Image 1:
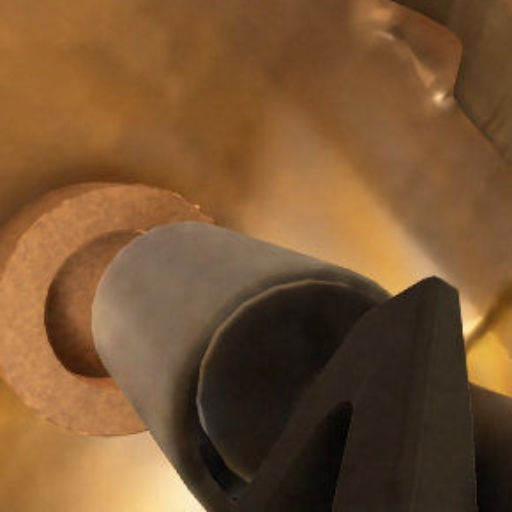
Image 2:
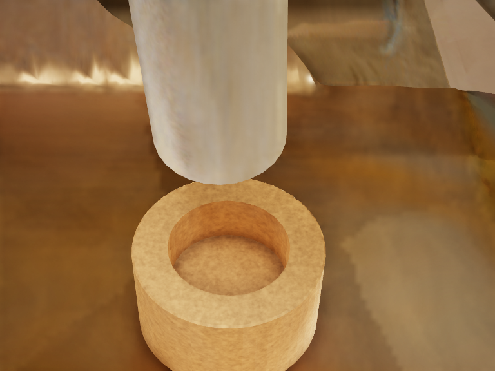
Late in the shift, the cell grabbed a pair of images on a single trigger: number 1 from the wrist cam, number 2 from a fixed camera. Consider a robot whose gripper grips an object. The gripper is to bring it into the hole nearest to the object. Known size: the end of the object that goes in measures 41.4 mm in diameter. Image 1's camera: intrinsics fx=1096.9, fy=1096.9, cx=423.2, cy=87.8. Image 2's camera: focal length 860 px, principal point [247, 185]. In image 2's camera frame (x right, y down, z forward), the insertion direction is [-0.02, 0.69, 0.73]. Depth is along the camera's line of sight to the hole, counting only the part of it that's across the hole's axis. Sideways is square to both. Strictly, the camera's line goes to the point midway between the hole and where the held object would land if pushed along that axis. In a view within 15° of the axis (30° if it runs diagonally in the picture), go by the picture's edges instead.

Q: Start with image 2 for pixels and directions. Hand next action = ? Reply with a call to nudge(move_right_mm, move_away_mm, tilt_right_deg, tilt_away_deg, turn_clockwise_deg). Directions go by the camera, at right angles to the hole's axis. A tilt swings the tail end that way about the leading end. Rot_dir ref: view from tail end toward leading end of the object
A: nudge(3.0, -3.8, 1, 6, 0)
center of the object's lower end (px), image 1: [183, 310]
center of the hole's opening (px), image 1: [125, 309]
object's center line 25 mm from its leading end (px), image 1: [207, 331]
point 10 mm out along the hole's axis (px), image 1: [135, 313]
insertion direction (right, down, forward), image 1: [-0.49, 0.07, 0.87]
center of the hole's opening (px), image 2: [228, 245]
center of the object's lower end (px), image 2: [220, 133]
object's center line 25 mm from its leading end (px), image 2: [217, 75]
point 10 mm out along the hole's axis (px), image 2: [229, 227]
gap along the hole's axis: 50 mm
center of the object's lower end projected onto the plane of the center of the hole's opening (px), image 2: [220, 237]
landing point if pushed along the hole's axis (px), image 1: [128, 290]
